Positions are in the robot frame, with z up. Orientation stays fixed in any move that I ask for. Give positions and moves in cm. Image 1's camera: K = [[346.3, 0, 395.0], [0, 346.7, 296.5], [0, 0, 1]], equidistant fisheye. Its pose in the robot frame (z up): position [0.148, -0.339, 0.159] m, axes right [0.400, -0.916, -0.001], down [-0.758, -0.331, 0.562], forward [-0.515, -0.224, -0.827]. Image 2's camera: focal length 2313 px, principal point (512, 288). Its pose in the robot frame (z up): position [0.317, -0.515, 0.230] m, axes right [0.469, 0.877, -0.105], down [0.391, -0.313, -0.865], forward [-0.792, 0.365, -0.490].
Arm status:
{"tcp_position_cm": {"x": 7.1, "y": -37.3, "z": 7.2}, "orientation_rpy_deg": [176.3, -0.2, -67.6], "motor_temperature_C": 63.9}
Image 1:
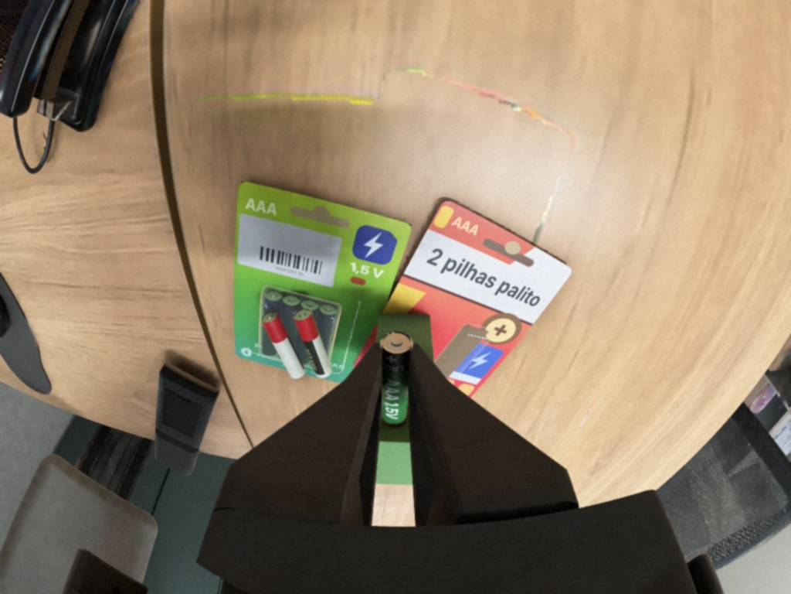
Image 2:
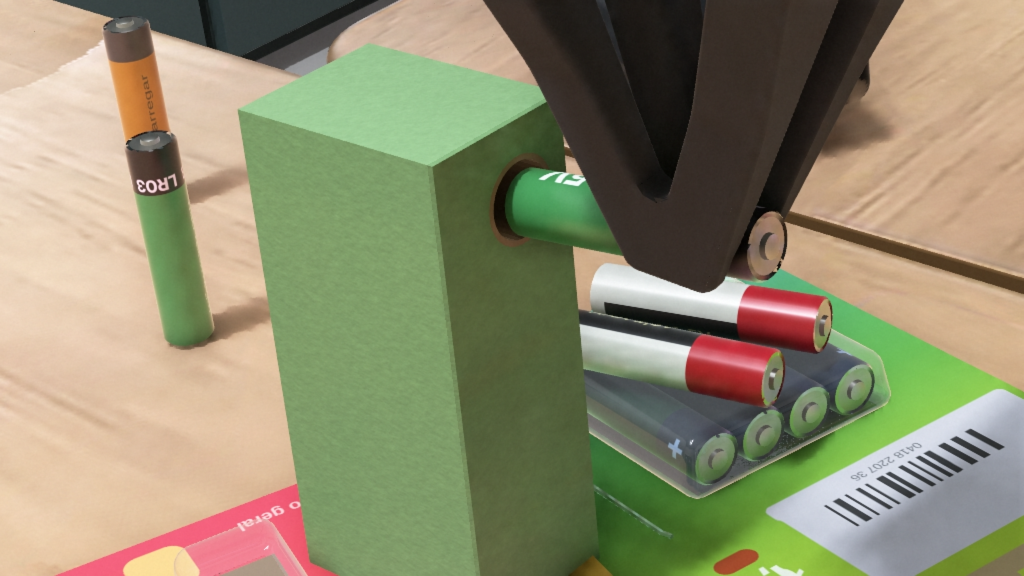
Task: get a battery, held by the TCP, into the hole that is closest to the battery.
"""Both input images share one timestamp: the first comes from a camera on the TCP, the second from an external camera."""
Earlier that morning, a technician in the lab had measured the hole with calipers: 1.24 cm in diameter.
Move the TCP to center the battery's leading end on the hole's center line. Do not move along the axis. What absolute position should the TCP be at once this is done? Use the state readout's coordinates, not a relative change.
{"x": 7.1, "y": -37.3, "z": 7.2}
